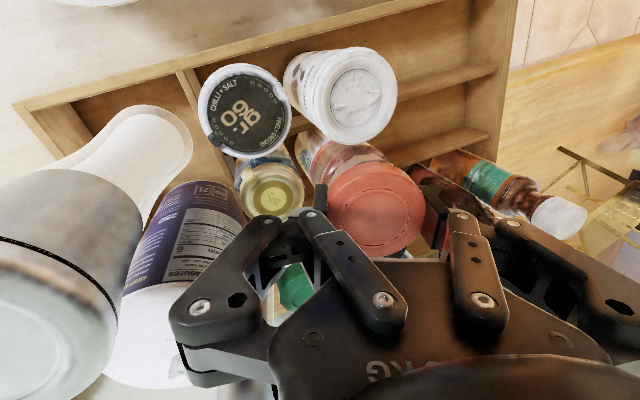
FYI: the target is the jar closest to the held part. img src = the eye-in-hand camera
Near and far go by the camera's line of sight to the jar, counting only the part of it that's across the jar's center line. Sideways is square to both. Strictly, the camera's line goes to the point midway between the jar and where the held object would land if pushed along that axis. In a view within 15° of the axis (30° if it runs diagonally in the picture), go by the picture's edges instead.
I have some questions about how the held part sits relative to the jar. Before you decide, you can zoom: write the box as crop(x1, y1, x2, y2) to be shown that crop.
crop(260, 80, 440, 260)
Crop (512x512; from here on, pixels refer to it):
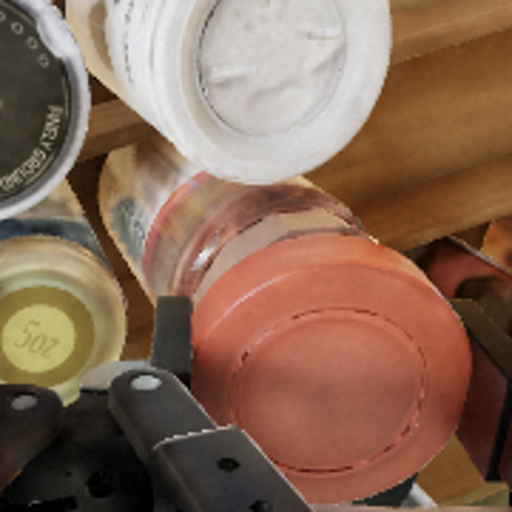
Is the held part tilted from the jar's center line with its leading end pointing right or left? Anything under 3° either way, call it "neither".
Right
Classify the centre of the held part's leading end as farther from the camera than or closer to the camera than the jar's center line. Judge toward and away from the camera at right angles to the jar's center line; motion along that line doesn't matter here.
Closer
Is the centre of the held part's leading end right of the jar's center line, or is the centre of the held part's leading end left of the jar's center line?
Left
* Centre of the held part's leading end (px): (314, 358)
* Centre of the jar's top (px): (307, 328)
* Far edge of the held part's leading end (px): (384, 441)
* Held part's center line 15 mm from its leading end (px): (327, 397)
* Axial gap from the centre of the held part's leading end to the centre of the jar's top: 14 mm
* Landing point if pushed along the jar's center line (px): (286, 328)
